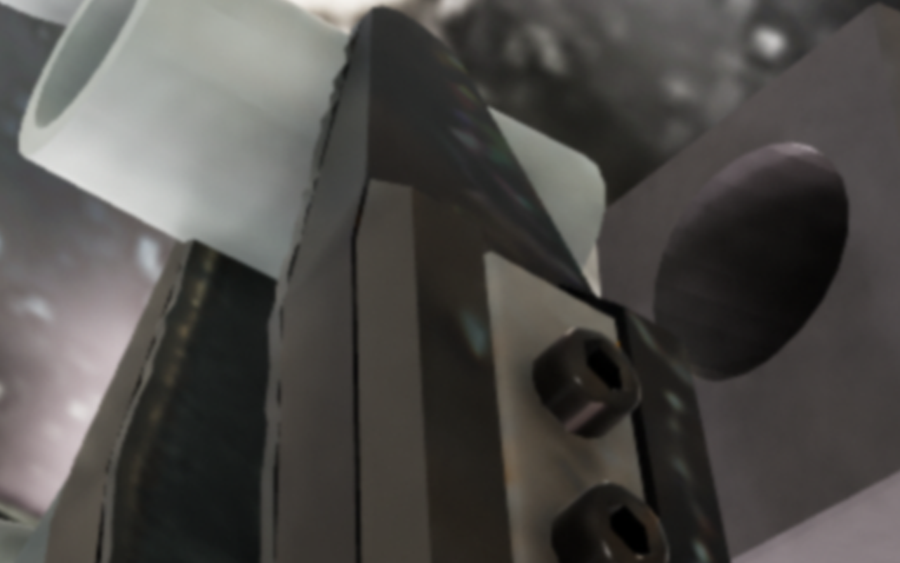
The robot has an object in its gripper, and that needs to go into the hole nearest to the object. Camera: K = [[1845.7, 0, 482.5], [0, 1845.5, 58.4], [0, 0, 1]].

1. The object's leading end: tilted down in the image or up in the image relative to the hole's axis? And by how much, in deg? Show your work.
Leading end at (511, 257)
30 mm back along its center line: (177, 82)
If it were straight, that would be at (153, 144)
The difference has a component of 66.1 px up in the image
At about 14.56 px/mm, that's 66.1 / 14.56 = 4.5 mm
Its tail end leans asin(4.5 / 30) = 9° that way, so its leading end points down in the image
Final answer: down, 9°
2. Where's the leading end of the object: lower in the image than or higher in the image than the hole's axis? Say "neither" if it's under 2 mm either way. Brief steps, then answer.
Leading end at (511, 257), hole at (745, 260)
Gap along the axis ≈ 19.3 mm
Pushed straight in, it lands at (706, 319)
Its miss has a component of 68.5 px down in the image
Scale that way ≈ 12.43 px/mm
Offset = 68.5 / 12.43 = 5.5 mm
Final answer: lower
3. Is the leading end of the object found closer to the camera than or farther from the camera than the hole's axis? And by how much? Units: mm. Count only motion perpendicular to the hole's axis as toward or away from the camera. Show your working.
Leading end at (511, 257), hole at (745, 260)
Gap along the axis ≈ 19.3 mm
Pushed straight in, it lands at (706, 319)
Its miss has a component of 19.0 px farther from the camera
Scale that way ≈ 7.6 px/mm
Offset = 19.0 / 7.6 = 2.5 mm
Final answer: farther, 2.5 mm
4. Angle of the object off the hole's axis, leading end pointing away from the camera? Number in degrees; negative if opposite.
-1
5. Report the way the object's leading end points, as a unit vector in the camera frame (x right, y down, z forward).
[0.78, 0.45, 0.44]
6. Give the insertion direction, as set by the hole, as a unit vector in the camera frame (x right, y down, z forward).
[0.83, 0.31, 0.47]
